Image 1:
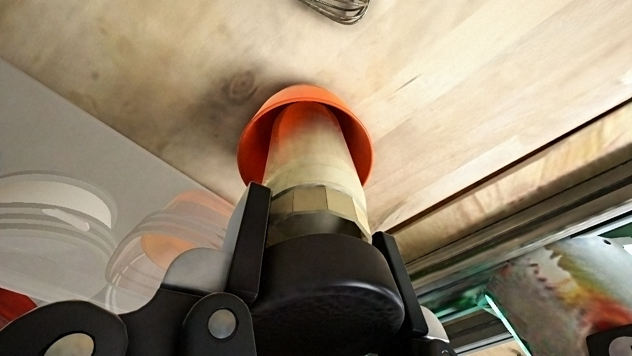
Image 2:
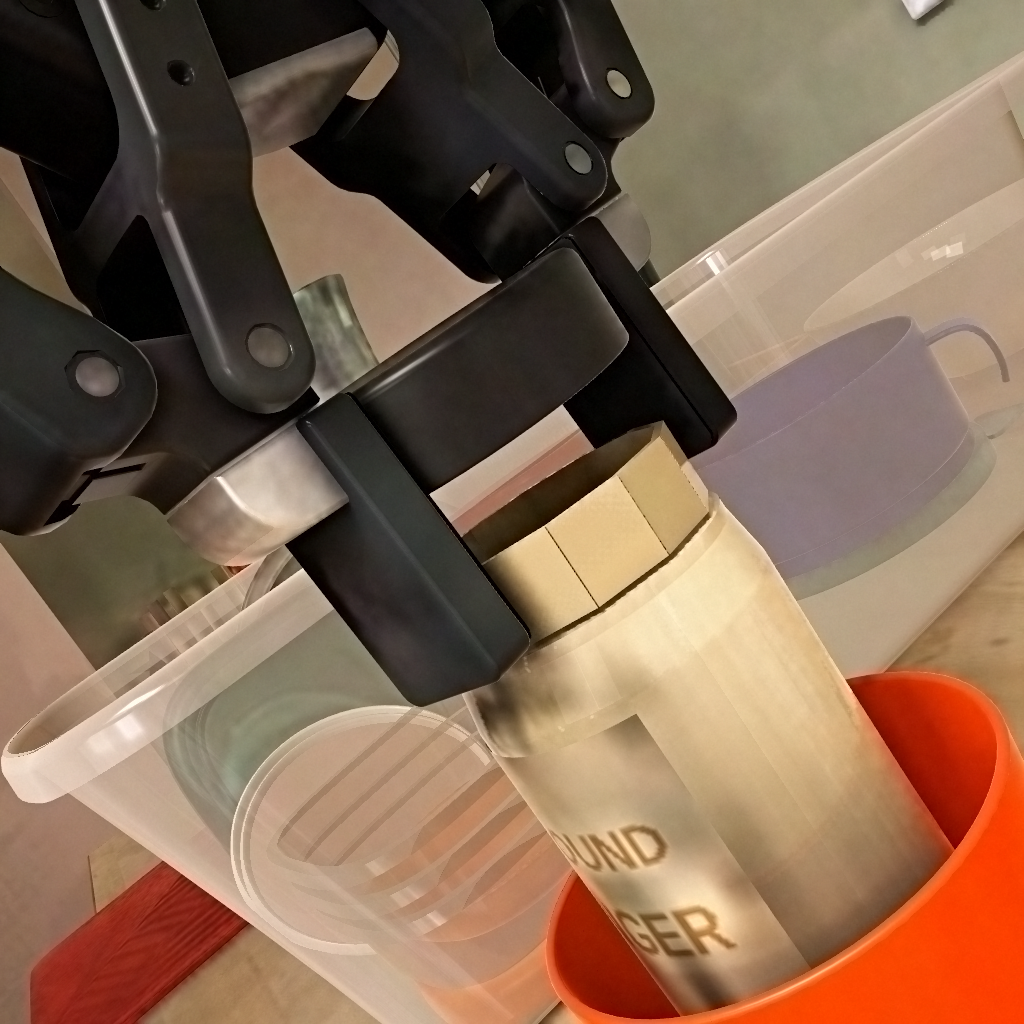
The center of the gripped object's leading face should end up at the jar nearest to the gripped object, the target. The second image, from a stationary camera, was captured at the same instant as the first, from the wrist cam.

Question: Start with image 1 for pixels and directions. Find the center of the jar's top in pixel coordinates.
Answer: [314, 253]

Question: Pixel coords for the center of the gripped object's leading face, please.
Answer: [314, 284]

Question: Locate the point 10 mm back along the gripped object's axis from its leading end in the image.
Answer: [317, 315]

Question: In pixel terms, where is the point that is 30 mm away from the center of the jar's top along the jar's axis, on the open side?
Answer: [318, 346]

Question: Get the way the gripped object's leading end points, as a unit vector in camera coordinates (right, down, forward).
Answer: [-0.10, -0.57, 0.82]

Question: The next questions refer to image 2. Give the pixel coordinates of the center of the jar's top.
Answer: [531, 506]

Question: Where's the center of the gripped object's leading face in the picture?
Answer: [481, 436]

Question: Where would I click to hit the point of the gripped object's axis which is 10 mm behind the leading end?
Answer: [439, 375]

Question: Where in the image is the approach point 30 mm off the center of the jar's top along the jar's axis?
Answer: [409, 323]

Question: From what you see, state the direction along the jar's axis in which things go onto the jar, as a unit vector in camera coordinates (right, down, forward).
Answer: [0.55, 0.82, 0.13]

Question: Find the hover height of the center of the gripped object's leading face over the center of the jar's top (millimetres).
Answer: 12

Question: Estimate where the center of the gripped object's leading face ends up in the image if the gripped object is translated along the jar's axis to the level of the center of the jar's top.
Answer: [529, 507]

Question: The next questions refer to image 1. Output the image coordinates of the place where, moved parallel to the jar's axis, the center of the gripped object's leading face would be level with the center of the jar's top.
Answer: [313, 253]

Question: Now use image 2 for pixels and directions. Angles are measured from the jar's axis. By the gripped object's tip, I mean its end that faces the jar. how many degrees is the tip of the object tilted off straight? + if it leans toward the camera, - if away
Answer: -3°

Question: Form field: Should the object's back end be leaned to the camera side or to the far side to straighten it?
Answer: The back end should be leaned 3° to the far side.

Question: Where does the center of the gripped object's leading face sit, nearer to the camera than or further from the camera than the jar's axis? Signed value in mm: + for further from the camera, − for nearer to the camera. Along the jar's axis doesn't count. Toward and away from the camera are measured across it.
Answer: 0

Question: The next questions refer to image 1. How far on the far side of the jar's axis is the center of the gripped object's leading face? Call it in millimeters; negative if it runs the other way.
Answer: 0
